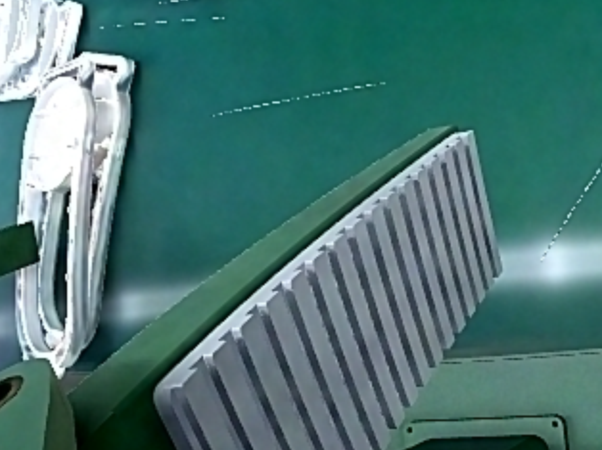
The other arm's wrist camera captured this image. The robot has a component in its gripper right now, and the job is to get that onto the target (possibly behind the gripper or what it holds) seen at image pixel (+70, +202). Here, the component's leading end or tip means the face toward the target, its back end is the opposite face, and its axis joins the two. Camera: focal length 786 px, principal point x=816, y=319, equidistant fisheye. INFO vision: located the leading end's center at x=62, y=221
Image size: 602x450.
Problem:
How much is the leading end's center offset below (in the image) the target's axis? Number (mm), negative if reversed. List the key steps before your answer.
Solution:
Leading end at x=62, y=221, target at x=70, y=202
Gap along the axis ≈ 5.4 mm
Pushed straight on, it lands at x=69, y=222
Its miss has a component of 20.3 px toward the bottom of the picture
Scale that way ≈ 1.8 px/mm
Offset = 20.3 / 1.8 = 11.3 mm
=> 11.3
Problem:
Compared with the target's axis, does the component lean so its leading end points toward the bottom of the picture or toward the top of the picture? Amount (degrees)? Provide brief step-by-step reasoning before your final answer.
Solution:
Leading end at x=62, y=221
10 mm back along its center line: x=49, y=220
If it were straight, that would be at x=49, y=221
The difference has a component of 1.2 px toward the top of the picture
At about 1.85 px/mm, that's 1.2 / 1.85 = 0.6 mm
Its back end leans asin(0.6 / 10) = 3° that way, so its leading end points toward the bottom of the picture
=> 3° down
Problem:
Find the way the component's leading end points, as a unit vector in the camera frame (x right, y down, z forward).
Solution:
[-0.02, 0.01, 1.00]
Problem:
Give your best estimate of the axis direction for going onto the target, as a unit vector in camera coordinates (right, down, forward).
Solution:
[-0.02, -0.05, 1.00]
